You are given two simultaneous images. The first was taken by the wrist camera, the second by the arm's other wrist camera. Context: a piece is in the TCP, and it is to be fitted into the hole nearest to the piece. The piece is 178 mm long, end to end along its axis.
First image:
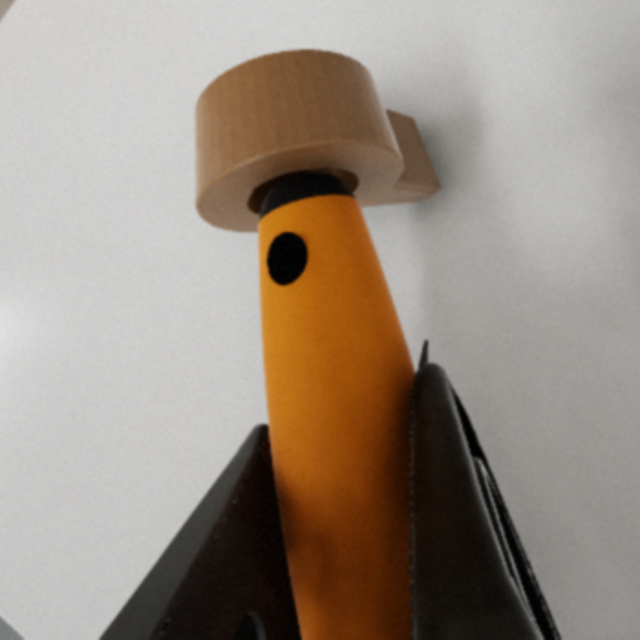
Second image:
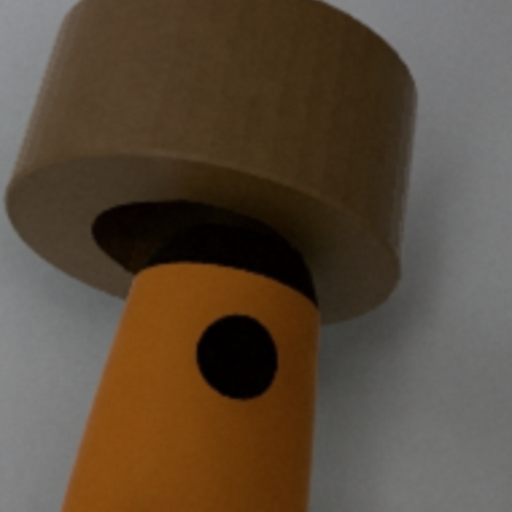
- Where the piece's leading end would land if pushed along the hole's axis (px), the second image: (237, 241)

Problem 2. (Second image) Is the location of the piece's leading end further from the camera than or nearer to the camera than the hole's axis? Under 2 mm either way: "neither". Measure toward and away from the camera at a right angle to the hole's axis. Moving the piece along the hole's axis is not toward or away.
Nearer

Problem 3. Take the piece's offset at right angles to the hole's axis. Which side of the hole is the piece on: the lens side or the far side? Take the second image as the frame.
the lens side
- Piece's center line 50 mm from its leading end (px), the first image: (363, 501)
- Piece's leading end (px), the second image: (235, 252)
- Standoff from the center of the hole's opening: 1.5 mm
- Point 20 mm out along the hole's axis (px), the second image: (164, 411)
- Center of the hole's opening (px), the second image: (198, 252)
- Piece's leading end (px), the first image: (304, 188)
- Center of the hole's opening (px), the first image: (304, 194)
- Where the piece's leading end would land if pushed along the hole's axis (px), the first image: (303, 182)
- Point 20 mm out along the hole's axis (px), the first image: (321, 284)
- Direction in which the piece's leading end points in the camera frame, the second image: [0.19, -0.81, 0.55]
